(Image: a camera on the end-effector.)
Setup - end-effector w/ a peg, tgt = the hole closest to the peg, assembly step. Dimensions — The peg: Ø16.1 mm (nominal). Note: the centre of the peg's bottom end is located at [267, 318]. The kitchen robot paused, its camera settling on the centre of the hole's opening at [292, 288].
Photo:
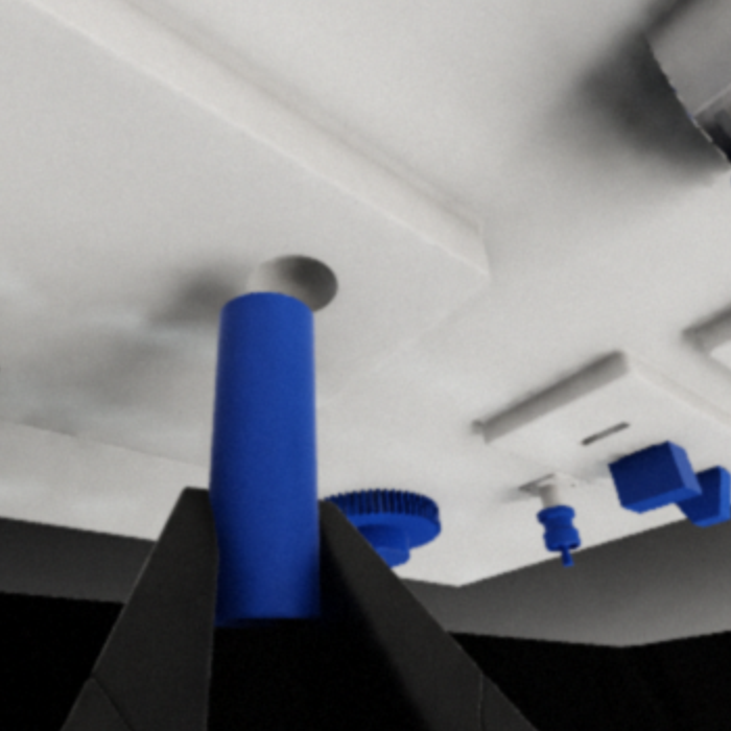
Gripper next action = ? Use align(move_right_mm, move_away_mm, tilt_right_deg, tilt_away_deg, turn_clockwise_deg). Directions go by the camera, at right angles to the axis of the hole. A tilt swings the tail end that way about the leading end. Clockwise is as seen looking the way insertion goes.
align(4.7, 5.9, 1, -5, 0)
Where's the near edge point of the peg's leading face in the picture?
[265, 289]
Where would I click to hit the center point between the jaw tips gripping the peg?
[261, 506]
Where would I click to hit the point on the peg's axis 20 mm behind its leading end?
[265, 426]
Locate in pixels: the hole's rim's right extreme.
[337, 288]
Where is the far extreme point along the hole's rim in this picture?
[292, 316]
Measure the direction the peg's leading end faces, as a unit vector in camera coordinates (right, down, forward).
[-0.03, -0.91, 0.42]
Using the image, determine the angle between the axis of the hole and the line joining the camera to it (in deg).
48
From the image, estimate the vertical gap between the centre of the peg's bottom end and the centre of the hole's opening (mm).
12.0
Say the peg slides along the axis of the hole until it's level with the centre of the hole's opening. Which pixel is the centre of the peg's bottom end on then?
[267, 265]
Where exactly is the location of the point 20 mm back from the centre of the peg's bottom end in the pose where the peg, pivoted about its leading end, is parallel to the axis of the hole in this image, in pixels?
[267, 420]
